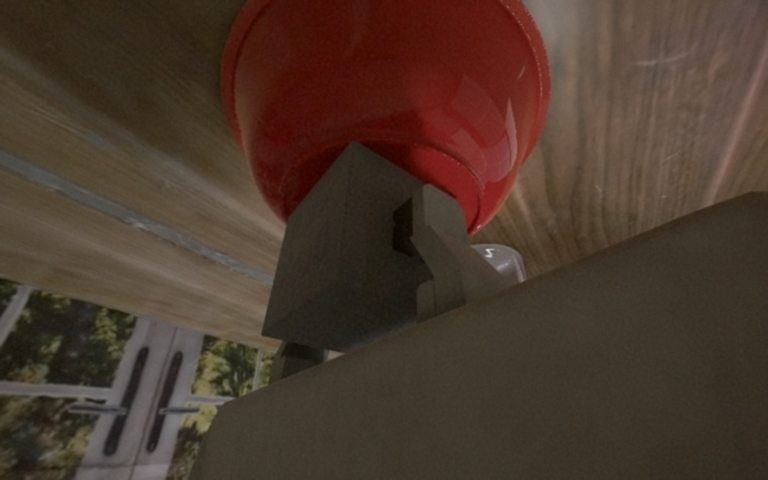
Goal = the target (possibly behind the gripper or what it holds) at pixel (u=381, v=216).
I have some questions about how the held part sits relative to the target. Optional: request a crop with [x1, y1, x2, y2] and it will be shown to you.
[200, 60, 520, 380]
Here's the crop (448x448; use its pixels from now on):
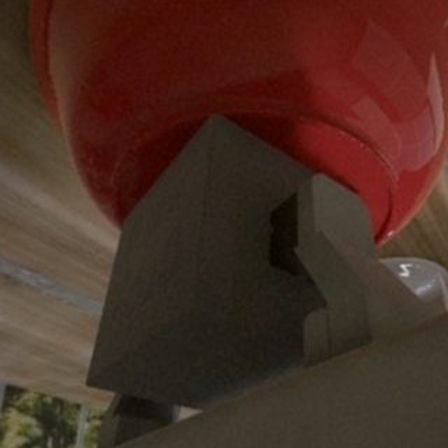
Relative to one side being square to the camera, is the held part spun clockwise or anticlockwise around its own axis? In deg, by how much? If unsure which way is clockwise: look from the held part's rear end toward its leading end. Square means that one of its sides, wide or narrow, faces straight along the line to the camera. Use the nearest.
34° clockwise
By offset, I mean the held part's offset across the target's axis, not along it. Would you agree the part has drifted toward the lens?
Yes
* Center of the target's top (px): (254, 219)
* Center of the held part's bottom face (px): (240, 210)
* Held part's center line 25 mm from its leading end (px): (237, 280)
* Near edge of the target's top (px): (259, 140)
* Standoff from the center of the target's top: 3 mm
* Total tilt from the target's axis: 3°
